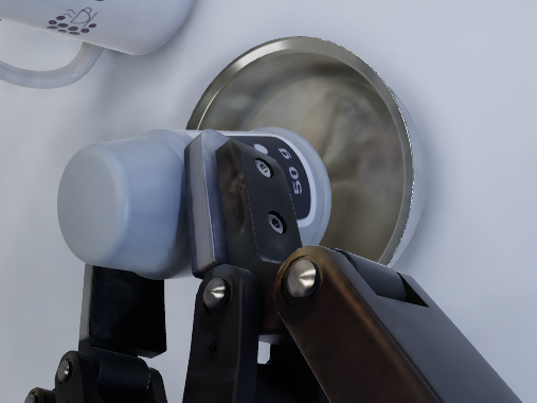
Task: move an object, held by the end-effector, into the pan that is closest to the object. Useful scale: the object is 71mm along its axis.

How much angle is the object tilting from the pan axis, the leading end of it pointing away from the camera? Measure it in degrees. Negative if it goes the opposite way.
+0.4
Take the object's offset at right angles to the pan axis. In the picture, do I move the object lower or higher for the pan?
Move it higher in the picture.
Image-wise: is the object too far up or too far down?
Too far down
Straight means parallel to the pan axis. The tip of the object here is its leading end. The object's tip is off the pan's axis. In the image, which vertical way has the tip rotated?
Up
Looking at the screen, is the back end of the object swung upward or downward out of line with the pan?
downward
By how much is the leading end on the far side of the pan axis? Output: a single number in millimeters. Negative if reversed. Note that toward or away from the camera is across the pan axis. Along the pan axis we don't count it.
-4.7
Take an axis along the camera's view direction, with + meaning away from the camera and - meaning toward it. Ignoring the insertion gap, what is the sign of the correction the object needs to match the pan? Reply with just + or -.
+
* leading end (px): [271, 199]
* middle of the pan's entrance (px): [275, 180]
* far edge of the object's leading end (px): [217, 197]
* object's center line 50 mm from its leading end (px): [151, 204]
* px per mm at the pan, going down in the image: 2.9
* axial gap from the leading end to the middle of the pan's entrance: 8.4 mm
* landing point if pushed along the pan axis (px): [286, 199]
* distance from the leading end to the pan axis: 8.0 mm
